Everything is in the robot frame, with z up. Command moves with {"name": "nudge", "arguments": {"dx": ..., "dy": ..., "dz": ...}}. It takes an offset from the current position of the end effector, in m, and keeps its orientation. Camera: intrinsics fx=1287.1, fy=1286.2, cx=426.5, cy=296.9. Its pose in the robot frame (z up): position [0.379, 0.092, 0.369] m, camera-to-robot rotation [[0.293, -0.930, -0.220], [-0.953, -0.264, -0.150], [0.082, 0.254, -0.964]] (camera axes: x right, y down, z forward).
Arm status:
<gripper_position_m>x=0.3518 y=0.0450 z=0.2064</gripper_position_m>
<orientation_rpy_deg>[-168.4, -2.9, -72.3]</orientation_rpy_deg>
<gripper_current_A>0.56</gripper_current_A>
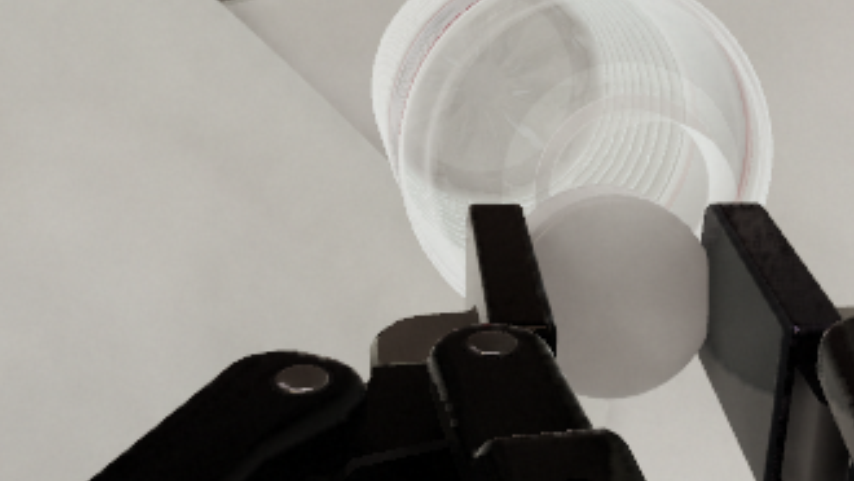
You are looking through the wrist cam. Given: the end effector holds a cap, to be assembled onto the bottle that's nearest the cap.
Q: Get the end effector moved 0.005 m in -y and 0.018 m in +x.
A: {"name": "nudge", "arguments": {"dx": 0.0180, "dy": -0.0050, "dz": 0.0000}}
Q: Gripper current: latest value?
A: 0.56 A
